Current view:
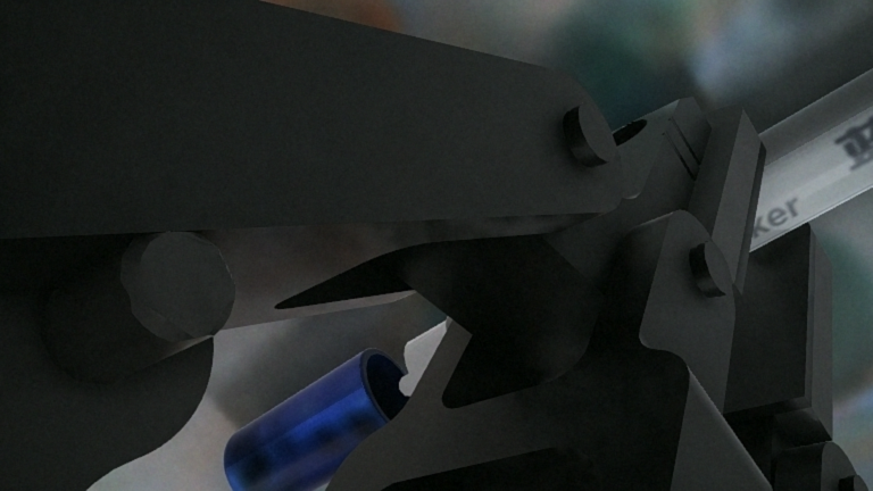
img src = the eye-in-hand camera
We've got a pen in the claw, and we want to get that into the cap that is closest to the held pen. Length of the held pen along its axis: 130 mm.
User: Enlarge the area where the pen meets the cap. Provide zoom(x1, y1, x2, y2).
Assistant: zoom(330, 330, 460, 460)
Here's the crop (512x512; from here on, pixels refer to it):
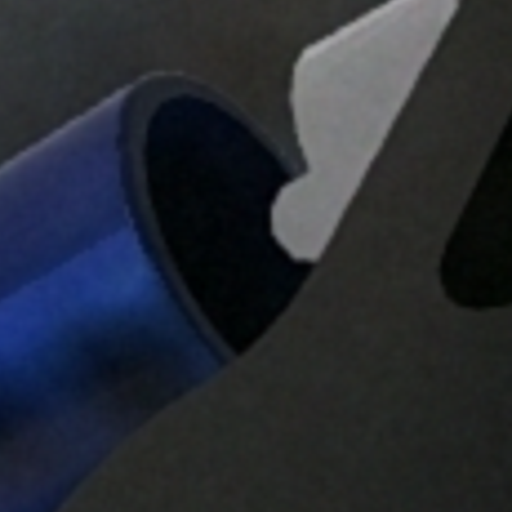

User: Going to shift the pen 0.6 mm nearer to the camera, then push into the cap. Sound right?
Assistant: Yes. It's already straight, so go ahead.

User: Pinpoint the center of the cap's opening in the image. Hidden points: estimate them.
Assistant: (249, 243)

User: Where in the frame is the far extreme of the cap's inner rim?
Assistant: (310, 208)

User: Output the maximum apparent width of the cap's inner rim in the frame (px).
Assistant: 333 px

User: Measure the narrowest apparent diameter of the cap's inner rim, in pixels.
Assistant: 146 px

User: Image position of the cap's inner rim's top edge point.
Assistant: (168, 97)

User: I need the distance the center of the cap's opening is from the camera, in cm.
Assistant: 13.3 cm

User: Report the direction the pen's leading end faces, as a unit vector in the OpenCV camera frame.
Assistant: [-0.81, 0.50, 0.31]

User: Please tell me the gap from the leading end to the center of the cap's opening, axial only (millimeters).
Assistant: 1.1 mm

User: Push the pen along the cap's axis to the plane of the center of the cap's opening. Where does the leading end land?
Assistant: (260, 249)

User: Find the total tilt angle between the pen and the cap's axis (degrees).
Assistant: 1 degree
